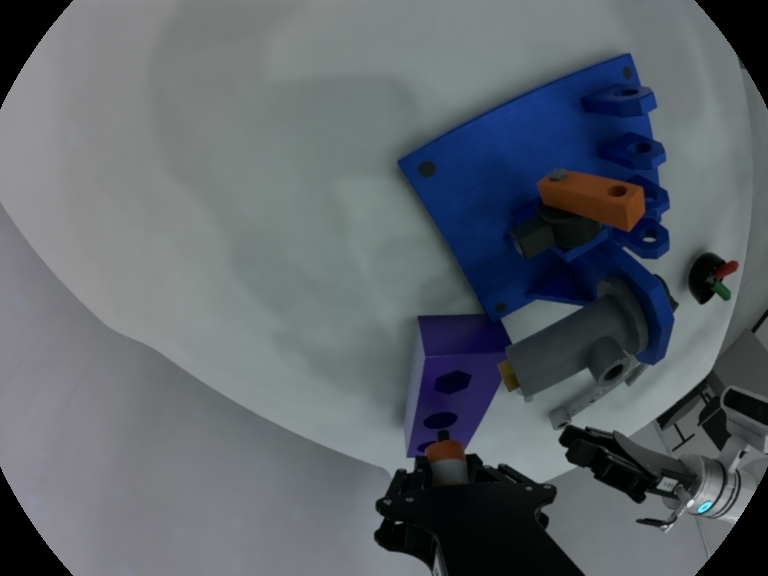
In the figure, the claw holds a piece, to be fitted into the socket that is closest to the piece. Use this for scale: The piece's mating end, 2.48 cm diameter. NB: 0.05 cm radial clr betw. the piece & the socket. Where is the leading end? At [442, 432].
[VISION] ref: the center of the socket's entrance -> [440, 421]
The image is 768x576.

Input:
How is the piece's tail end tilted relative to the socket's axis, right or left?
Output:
Left

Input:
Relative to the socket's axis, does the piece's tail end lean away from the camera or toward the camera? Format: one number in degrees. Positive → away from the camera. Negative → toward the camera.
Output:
-3

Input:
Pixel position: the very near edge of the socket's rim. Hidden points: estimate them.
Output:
[439, 412]

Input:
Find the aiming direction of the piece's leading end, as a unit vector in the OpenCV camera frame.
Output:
[0.03, -0.54, 0.84]

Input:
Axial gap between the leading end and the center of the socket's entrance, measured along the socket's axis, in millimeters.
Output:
9.4 mm

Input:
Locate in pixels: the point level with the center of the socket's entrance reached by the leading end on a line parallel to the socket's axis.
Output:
[440, 421]

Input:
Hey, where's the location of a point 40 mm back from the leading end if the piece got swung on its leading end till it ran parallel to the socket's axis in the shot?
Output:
[451, 483]
